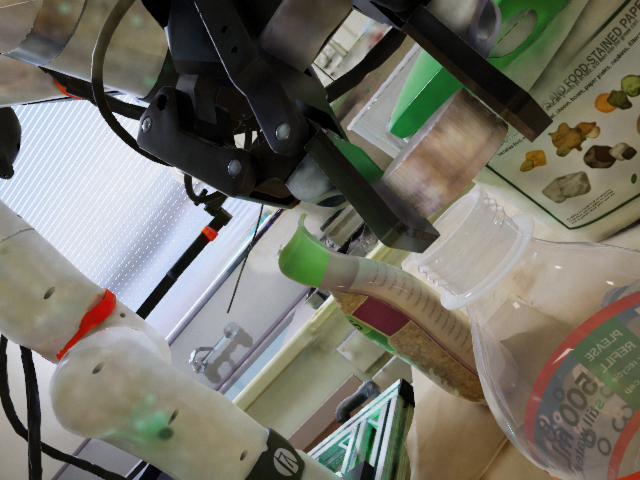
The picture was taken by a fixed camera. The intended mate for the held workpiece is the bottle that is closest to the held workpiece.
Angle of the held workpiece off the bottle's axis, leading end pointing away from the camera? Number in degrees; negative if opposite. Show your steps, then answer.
If it were straight, the held workpiece would be seen about 79° from end-on
It's seen about 79° from end-on
Its rear end leans 79 - 79 = 0°
Answer: 0
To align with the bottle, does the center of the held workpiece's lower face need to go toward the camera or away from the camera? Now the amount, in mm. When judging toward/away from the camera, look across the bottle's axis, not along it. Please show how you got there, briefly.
Leading end at (463, 172), bottle at (444, 226)
Gap along the axis ≈ 6.2 mm
Pushed straight on, it lands at (481, 188)
Its miss has a component of 1.7 px toward the camera
Scale that way ≈ 0.92 px/mm
Offset = 1.7 / 0.92 = 1.8 mm
Answer: 1.8 mm away
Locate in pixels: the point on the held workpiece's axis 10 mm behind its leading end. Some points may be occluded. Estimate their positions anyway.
(433, 146)
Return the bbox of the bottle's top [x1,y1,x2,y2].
[411, 189, 479, 262]
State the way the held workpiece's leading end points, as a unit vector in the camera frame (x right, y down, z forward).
[0.76, 0.64, 0.07]
